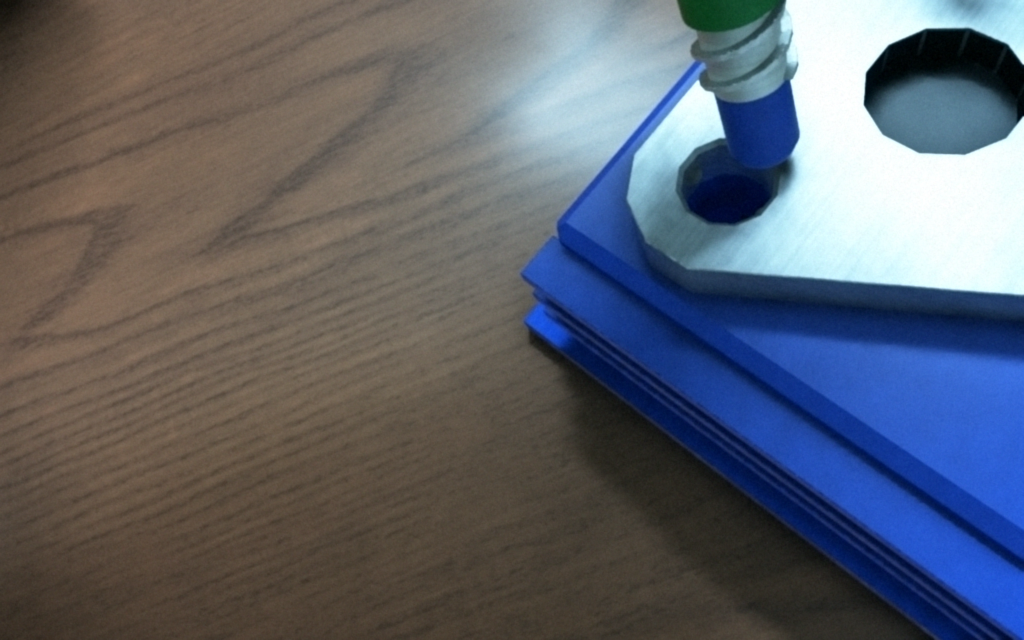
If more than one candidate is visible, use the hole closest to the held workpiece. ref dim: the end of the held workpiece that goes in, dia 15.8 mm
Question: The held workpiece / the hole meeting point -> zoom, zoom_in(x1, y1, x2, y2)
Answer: zoom_in(550, 0, 880, 330)
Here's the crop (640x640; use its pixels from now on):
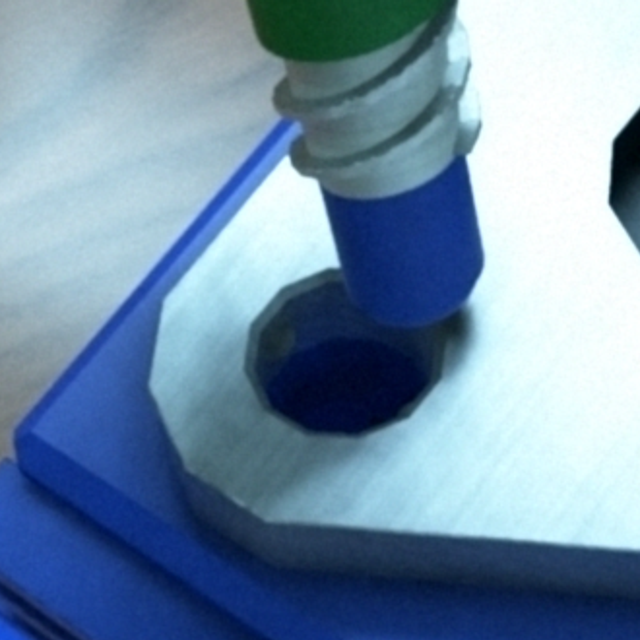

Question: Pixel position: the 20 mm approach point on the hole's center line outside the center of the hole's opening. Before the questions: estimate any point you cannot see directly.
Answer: [340, 258]

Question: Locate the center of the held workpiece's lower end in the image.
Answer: [418, 290]

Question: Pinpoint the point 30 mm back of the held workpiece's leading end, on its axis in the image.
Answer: [370, 75]

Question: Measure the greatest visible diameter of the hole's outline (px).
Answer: 193 px

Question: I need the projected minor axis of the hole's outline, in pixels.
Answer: 161 px

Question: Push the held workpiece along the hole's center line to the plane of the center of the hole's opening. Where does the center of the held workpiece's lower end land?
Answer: [417, 308]

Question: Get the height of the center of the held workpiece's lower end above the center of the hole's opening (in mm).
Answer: 4.1 mm

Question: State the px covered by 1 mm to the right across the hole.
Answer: 8.6

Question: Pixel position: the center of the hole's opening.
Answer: [343, 350]

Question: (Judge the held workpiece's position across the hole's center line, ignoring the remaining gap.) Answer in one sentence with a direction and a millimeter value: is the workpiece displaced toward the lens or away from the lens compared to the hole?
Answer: It is displaced 5.4 mm away from the lens.

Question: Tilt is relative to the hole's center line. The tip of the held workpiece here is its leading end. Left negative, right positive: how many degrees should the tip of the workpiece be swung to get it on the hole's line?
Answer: -11°

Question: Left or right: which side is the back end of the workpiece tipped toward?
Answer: Left

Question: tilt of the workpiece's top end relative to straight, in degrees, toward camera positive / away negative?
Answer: -17°

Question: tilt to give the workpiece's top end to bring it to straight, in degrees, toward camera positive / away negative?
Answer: +17°

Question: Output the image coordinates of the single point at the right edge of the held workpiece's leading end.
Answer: [482, 278]

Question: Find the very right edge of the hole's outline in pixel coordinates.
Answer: [442, 347]
